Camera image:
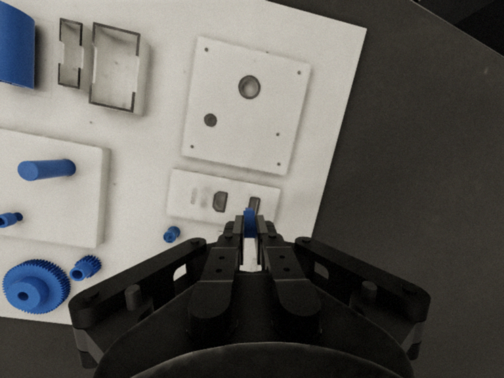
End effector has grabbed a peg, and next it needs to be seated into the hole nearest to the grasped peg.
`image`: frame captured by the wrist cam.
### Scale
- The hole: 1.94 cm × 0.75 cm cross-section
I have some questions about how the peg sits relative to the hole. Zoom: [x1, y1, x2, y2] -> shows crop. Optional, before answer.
[210, 180, 310, 280]
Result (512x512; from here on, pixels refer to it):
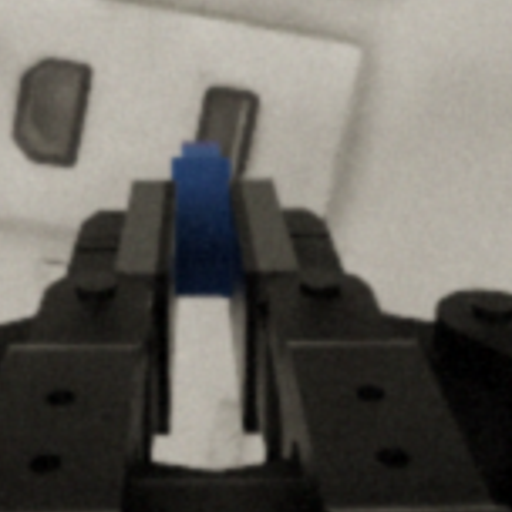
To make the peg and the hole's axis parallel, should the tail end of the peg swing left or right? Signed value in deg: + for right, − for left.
3
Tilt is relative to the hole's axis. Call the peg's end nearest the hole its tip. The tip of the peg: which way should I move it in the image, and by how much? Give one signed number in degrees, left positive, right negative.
3°
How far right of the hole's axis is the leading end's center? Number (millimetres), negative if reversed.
-5.9
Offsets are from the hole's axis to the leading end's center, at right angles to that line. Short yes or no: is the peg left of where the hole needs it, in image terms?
Yes
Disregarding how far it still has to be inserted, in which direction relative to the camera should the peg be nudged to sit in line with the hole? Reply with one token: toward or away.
away
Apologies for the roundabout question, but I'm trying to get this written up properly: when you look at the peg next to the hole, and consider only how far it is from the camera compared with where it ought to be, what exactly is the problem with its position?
It's too close to the camera
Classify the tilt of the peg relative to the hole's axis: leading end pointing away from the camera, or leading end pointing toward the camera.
Toward
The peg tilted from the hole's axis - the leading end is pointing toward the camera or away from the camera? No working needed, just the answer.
Toward
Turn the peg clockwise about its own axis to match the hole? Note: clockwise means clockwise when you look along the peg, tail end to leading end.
Yes
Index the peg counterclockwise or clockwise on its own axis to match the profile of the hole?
Clockwise
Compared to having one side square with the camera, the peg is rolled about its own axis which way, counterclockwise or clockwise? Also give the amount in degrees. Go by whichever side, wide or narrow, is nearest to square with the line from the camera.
Clockwise, 2°
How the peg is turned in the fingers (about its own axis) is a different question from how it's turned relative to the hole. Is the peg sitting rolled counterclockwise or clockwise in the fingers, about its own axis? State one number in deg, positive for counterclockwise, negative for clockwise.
0
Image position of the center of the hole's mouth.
(223, 142)
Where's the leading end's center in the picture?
(200, 189)
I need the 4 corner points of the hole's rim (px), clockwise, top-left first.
(214, 95), (249, 101), (231, 187), (197, 181)
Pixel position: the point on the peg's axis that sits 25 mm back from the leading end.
(202, 263)
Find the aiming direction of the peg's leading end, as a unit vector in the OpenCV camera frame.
[-0.03, -0.31, 0.95]
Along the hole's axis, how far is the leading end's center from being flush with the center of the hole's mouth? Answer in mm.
Hard to tell from this far: about 33 to 56 mm. A closer look would settle it.
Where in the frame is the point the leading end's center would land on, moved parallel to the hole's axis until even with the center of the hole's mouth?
(192, 128)
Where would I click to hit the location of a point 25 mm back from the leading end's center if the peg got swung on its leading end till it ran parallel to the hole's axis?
(207, 243)
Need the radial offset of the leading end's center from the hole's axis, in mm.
7.3 mm
